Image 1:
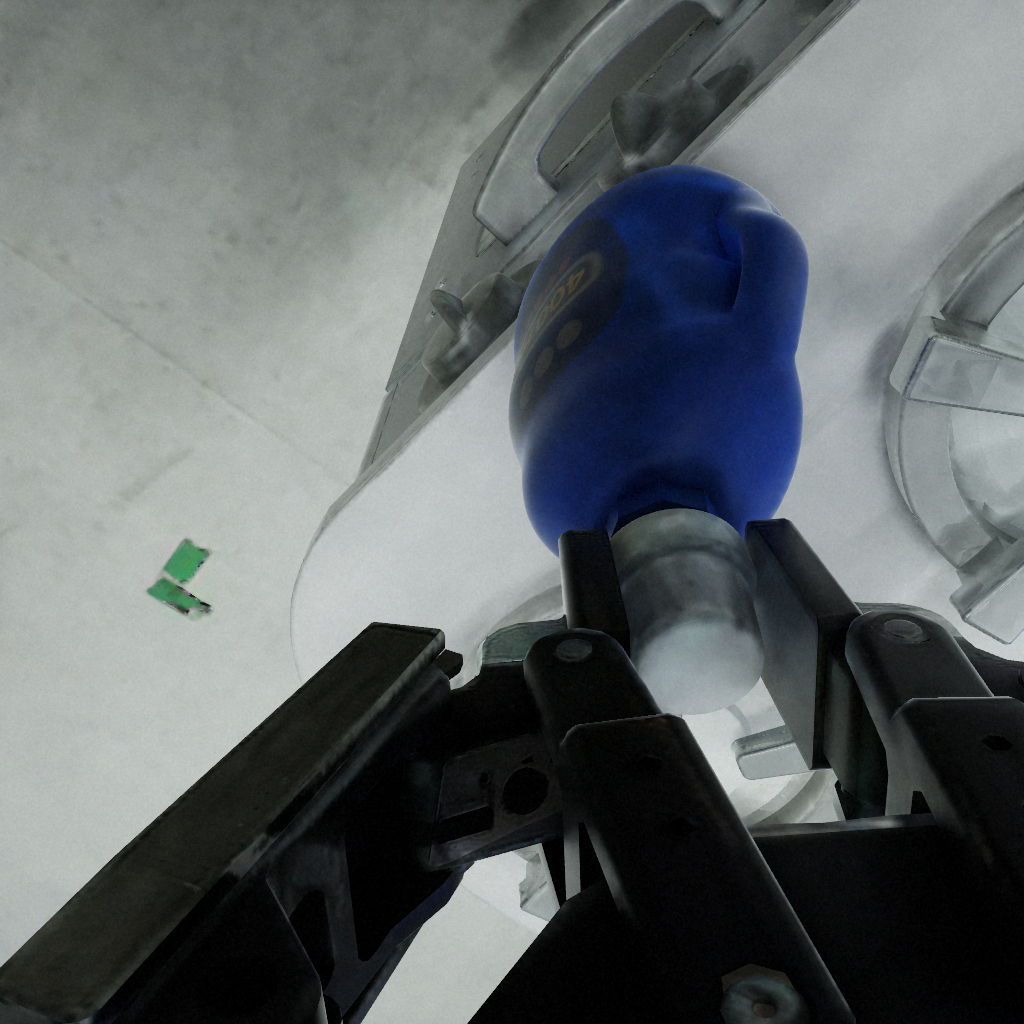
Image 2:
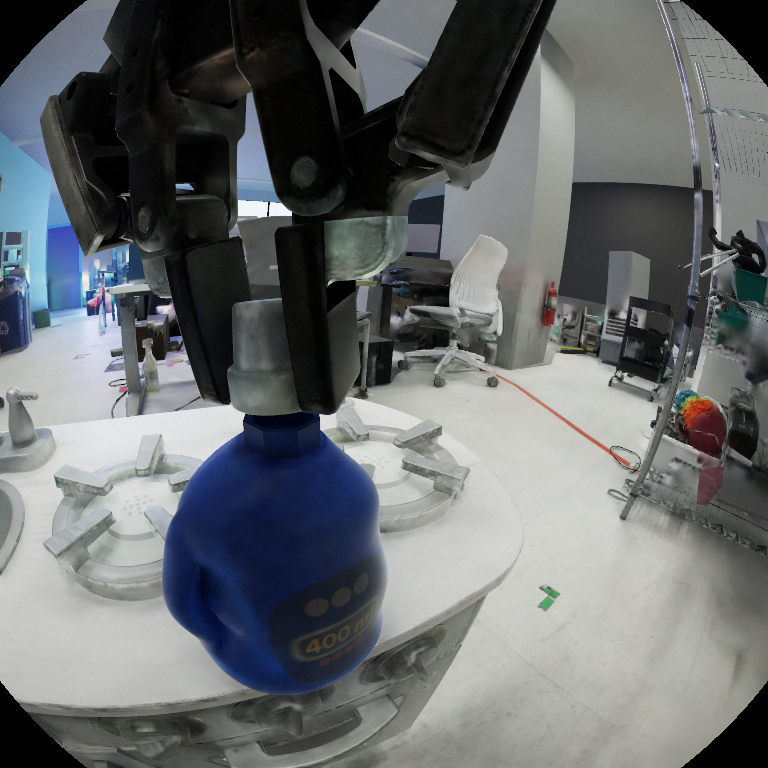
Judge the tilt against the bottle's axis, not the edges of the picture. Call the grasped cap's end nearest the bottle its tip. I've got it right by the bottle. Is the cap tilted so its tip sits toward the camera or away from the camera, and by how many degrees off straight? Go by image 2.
Tip toward the camera, 3°
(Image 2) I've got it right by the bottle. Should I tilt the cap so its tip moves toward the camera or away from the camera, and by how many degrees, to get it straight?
Tip away from the camera, 3°
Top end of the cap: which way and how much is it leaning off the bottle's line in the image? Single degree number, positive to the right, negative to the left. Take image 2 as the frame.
-5°
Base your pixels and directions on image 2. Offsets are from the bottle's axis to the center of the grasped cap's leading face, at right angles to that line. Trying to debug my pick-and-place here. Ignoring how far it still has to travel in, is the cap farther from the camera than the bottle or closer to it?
Farther
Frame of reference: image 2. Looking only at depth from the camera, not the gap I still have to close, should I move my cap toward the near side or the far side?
Toward the near side.
